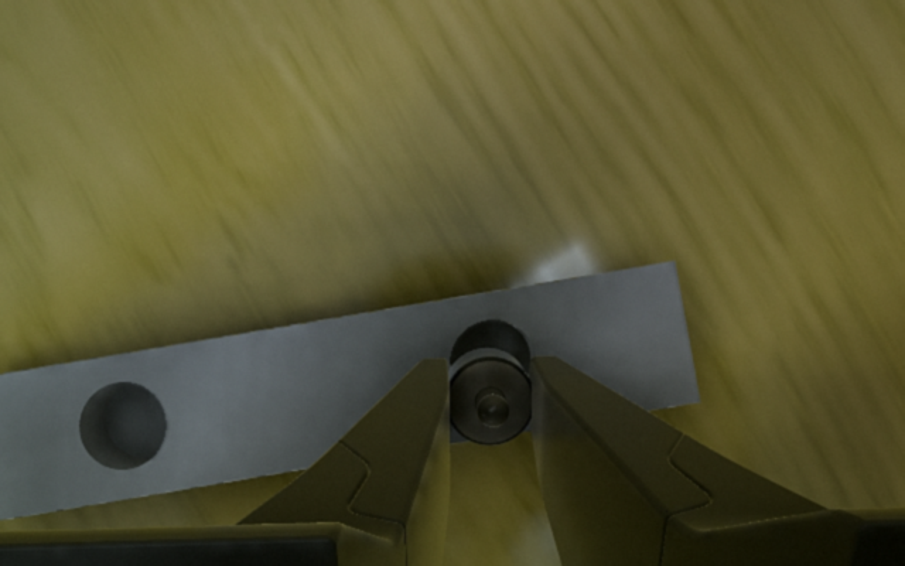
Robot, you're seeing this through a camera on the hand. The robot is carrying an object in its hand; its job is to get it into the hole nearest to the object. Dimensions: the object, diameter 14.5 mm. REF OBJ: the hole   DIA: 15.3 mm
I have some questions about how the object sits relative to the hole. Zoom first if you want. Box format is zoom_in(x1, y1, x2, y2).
zoom_in(370, 220, 610, 460)
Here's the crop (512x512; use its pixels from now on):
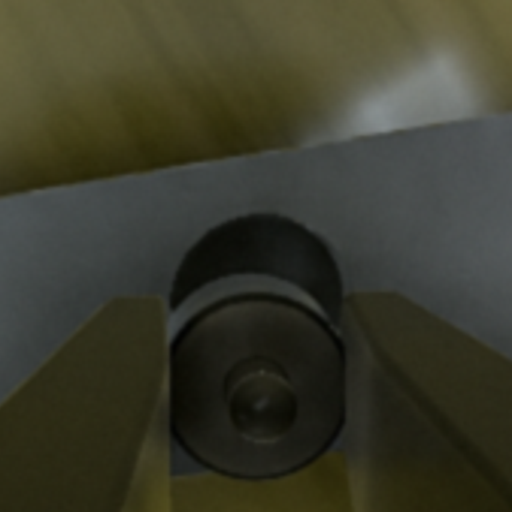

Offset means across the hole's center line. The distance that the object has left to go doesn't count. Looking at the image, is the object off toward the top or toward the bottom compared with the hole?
It's off toward the bottom of the image.

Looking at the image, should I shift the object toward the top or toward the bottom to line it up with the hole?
Shift it toward the top of the image.

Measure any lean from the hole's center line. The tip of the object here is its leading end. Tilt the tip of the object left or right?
Right

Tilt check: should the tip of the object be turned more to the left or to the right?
right

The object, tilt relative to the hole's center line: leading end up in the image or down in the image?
Up

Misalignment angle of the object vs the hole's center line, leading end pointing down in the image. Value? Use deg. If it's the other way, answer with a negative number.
-8

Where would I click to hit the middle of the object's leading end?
x=248, y=360

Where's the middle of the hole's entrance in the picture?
x=263, y=306

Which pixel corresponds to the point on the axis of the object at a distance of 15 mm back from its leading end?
x=264, y=413

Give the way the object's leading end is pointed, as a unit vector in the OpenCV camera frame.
[-0.03, -0.09, 1.00]

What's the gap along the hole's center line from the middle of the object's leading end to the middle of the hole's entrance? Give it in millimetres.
Hard to tell when looking along the axis: probably 0 to 13 mm. A look from the side would help.

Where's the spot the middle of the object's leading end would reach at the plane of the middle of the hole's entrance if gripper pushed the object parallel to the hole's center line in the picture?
x=246, y=356

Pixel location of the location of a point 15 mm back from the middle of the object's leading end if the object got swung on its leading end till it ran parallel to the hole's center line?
x=258, y=385

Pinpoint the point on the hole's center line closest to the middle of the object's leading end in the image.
x=264, y=309
